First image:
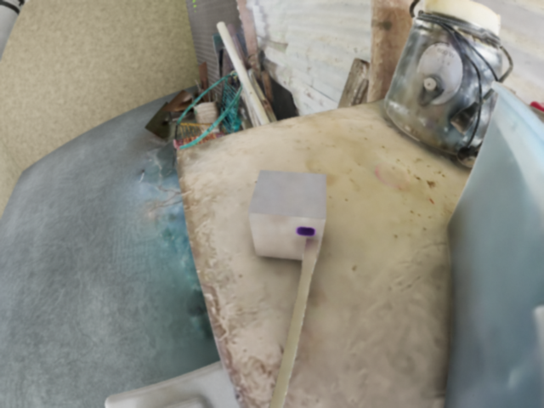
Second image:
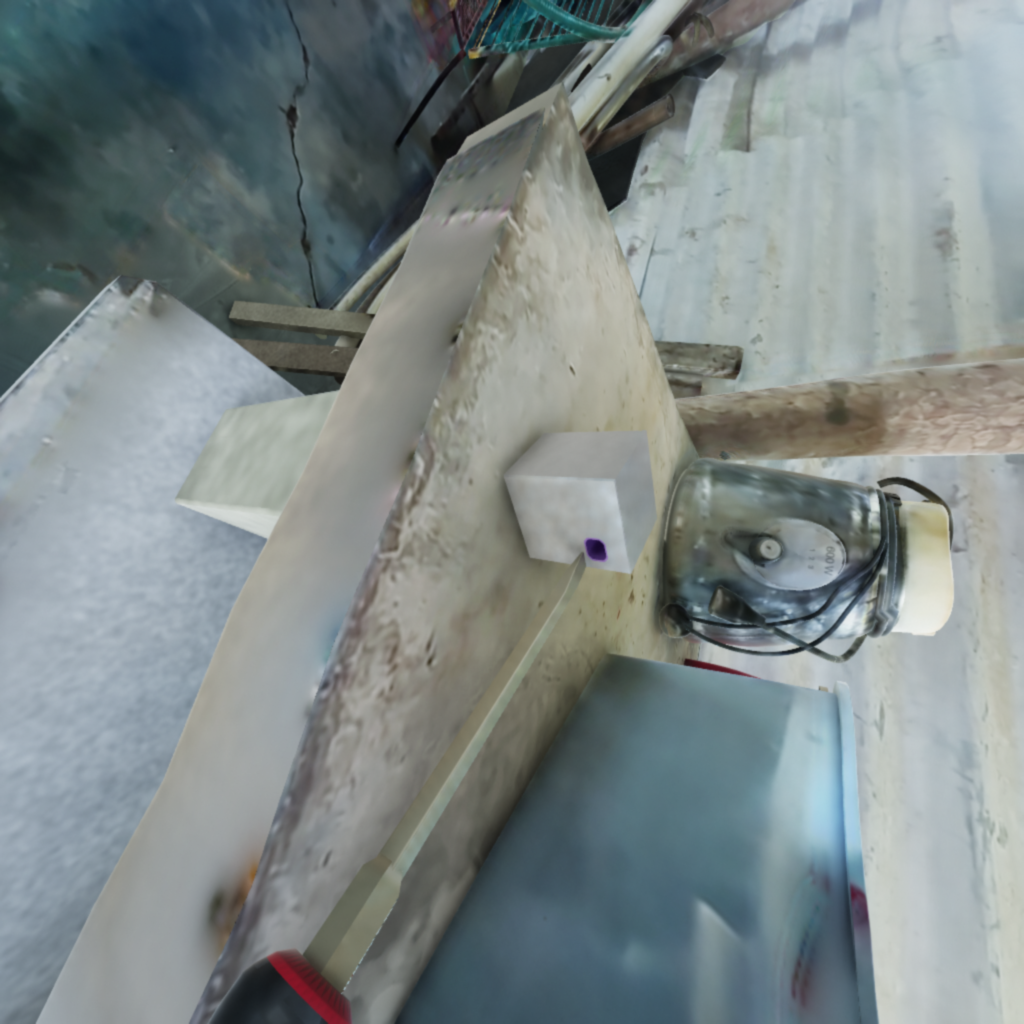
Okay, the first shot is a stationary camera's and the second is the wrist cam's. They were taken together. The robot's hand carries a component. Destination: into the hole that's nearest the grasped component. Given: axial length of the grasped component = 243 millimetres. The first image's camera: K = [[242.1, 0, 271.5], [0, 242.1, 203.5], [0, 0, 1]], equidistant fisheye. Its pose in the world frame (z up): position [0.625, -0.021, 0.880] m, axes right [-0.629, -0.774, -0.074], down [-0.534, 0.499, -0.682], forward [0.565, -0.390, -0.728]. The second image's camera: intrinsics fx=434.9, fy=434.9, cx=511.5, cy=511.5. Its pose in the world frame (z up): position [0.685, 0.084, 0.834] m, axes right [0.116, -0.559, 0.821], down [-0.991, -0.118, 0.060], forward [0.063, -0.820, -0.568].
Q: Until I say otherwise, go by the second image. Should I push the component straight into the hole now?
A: Not yet. Tilt the component's rear end 5.1° farther from the camera, pivoting on its leading end. Shift the component 2.2 mm right and 7.0 mm closer to the camera. Then slide it straight in.

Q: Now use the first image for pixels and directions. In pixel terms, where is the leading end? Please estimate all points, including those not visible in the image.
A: x=312, y=239

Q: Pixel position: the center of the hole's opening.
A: x=305, y=231

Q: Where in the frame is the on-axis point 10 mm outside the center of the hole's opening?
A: x=304, y=245

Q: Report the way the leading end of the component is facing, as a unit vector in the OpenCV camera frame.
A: [0.24, -0.69, 0.68]

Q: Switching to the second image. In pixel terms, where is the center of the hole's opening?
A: x=595, y=549

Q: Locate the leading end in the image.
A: x=584, y=559

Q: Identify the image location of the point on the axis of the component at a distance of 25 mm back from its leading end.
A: x=560, y=597

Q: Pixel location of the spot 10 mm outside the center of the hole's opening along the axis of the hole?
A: x=586, y=565

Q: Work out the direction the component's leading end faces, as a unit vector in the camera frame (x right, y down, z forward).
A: [0.48, -0.51, 0.71]

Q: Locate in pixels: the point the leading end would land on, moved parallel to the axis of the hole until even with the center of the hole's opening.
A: x=585, y=556

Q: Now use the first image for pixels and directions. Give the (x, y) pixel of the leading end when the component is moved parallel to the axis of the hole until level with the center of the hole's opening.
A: x=312, y=237

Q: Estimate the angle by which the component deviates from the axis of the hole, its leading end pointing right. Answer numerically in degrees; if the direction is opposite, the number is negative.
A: +4.7
